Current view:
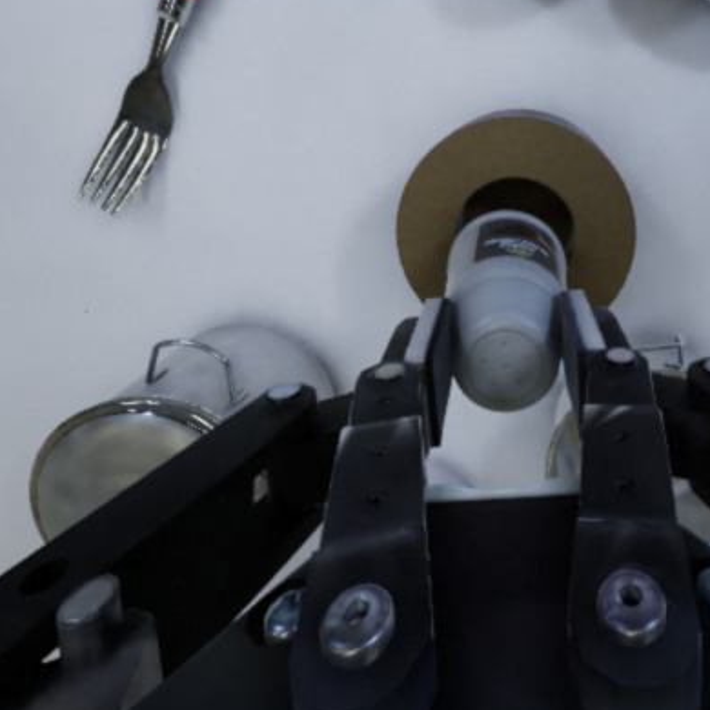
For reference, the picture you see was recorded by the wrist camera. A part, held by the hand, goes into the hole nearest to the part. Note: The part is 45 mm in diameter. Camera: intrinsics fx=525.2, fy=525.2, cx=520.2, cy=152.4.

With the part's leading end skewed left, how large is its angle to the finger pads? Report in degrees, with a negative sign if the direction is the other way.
-1
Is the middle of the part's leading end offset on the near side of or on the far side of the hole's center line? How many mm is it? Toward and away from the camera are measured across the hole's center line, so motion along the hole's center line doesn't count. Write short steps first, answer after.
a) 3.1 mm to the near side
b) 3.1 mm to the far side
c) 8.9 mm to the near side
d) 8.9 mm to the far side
Leading end at (506, 265), hole at (515, 236)
Gap along the axis ≈ 9.5 mm
Pushed straight in, it lands at (508, 257)
Its miss has a component of 21.3 px to the far side
Scale that way ≈ 2.38 px/mm
Offset = 21.3 / 2.38 = 8.9 mm
Final answer: d
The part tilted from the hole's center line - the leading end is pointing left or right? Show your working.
Leading end at (506, 265)
50 mm back along its center line: (505, 325)
If it were straight, that would be at (496, 328)
The difference has a component of 8.8 px right
At about 3.43 px/mm, that's 8.8 / 3.43 = 2.6 mm
Its tail end leans asin(2.6 / 50) = 3° that way, so its leading end points left
Final answer: left
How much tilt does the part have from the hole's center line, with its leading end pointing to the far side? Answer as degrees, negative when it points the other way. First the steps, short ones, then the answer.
Leading end at (506, 265)
50 mm back along its center line: (505, 325)
If it were straight, that would be at (496, 328)
The difference has a component of 4.4 px to the near side
At about 3.2 px/mm, that's 4.4 / 3.2 = 1.4 mm
Its tail end leans asin(1.4 / 50) = 2° that way, so its leading end points to the far side
Final answer: 2
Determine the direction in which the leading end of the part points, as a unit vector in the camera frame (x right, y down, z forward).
[-0.02, -0.14, 0.99]
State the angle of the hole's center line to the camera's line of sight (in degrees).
18°
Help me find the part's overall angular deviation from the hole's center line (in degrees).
3°
